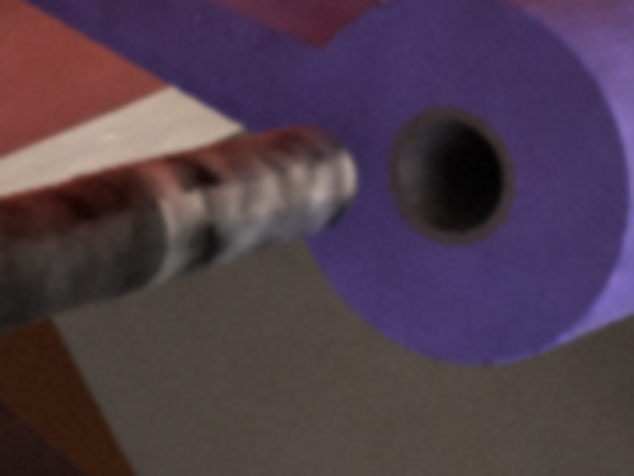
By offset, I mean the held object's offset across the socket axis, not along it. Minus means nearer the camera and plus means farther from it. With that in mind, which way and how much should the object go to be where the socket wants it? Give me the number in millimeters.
-3.8 mm

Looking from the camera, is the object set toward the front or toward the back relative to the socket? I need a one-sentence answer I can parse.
It is set toward the back.

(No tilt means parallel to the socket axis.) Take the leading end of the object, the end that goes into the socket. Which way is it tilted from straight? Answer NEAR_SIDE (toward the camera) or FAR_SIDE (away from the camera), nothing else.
FAR_SIDE

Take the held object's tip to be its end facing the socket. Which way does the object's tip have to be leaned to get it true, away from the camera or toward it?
Toward

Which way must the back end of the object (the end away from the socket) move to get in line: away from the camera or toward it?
Away from the camera

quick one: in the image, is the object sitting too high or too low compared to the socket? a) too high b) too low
a

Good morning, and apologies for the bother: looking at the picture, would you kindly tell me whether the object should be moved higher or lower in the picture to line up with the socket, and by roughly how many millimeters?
Lower, by 3.1 mm
